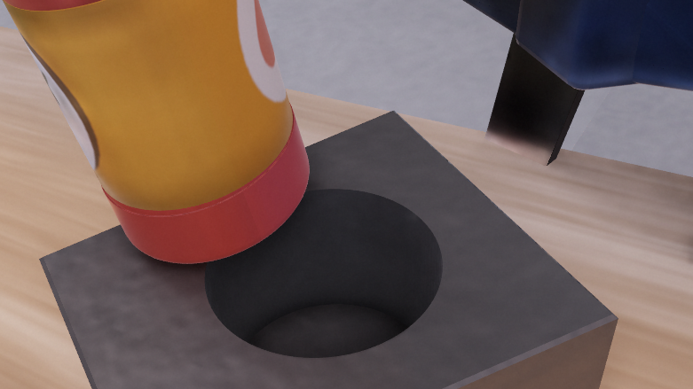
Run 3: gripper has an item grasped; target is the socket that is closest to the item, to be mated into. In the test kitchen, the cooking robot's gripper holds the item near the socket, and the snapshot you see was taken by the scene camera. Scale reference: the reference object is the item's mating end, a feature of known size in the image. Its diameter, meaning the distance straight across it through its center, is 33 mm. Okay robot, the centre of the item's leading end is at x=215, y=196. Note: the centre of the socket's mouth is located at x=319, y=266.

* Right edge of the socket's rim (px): x=439, y=246
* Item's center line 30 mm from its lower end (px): x=153, y=50
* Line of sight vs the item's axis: 50.9°
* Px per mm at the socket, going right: 6.5
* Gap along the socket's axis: 4 mm
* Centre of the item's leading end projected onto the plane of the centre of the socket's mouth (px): x=219, y=213
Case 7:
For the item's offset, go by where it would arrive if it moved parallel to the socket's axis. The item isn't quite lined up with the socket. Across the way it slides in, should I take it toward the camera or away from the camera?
toward
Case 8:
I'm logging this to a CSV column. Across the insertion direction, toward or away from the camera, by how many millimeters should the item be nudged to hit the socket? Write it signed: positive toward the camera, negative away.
17
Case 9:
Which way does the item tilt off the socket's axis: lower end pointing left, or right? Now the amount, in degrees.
Right, 8.3°
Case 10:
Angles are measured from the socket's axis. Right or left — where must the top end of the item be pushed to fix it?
It must be pushed to the right.
